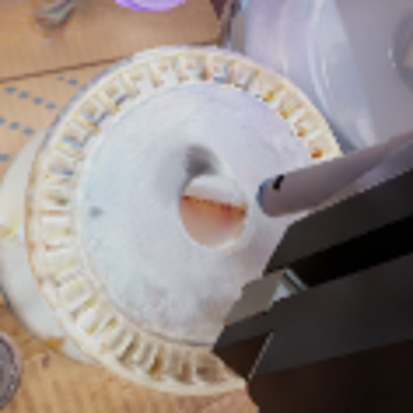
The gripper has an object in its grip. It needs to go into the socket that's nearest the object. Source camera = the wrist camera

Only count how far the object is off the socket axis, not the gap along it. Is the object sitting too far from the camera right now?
Yes
